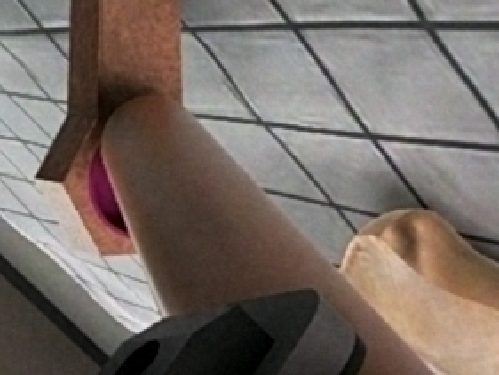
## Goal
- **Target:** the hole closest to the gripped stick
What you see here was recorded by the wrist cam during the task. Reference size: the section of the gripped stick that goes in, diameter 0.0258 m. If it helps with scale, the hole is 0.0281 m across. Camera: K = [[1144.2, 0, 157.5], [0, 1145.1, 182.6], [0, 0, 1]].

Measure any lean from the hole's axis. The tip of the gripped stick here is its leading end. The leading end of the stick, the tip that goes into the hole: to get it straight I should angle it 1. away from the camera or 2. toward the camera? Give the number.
2
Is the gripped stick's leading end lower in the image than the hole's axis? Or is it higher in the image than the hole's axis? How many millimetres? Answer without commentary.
Higher, 9 mm
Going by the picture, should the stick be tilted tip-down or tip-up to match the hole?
tip-down
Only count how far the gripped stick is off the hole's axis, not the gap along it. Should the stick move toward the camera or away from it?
away
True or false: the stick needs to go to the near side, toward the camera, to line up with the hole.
False
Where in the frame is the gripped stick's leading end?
[151, 145]
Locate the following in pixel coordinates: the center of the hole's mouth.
[141, 180]
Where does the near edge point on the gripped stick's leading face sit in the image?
[101, 135]
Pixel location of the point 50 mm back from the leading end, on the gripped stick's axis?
[178, 188]
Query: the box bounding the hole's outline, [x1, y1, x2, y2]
[92, 126, 188, 233]
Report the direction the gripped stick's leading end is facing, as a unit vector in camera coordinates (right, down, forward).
[-0.12, -0.21, 0.97]
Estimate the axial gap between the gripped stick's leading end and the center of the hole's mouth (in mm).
7 mm
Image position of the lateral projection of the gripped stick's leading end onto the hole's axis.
[154, 182]
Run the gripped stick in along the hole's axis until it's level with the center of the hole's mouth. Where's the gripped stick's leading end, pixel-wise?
[138, 143]
